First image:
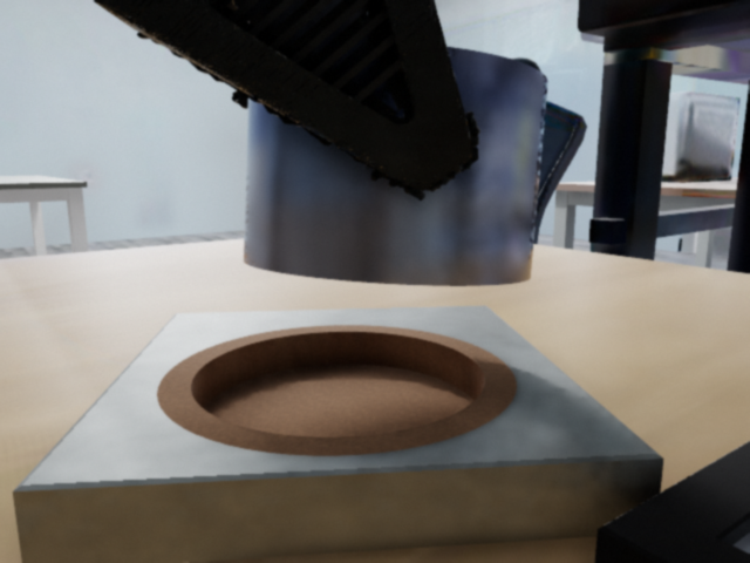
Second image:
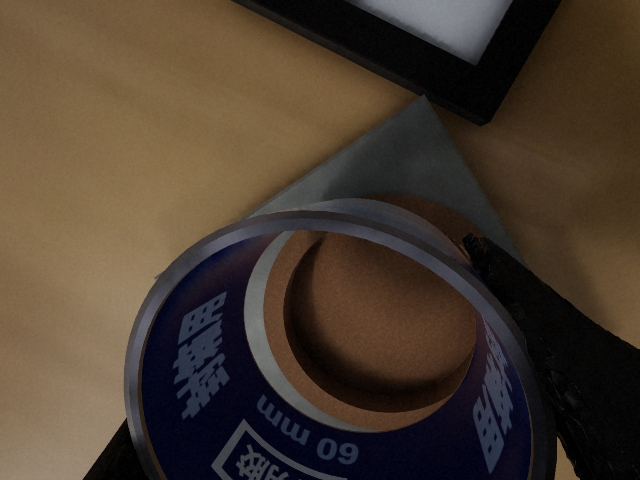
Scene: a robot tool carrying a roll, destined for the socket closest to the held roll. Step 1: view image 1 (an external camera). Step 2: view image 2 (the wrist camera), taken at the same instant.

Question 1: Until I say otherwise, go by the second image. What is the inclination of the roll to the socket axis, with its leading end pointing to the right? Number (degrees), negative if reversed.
5
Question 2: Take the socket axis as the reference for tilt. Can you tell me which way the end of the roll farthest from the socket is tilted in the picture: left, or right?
Left
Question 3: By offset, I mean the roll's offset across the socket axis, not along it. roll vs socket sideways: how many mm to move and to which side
11.8 mm, right
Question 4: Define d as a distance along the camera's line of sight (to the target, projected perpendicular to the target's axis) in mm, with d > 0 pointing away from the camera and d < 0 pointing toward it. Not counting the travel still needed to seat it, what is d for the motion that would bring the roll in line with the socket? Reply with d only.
9.7
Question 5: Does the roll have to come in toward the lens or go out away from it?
out
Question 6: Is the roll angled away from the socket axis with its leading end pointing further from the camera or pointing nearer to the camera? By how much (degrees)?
Further, 1°
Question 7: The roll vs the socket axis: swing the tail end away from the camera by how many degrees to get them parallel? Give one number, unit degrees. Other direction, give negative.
1
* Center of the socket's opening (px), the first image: [339, 372]
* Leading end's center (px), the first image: [386, 266]
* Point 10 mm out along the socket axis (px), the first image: [339, 339]
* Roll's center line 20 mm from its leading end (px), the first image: [390, 198]
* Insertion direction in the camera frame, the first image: [0.00, 0.98, 0.20]
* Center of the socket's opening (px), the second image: [384, 319]
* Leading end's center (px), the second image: [351, 325]
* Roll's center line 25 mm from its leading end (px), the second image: [337, 360]
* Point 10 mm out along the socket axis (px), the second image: [384, 328]
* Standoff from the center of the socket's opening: 31.0 mm
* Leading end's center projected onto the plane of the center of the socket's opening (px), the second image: [355, 295]
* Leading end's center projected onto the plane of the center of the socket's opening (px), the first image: [386, 365]
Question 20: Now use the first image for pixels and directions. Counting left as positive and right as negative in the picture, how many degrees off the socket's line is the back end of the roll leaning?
-3°
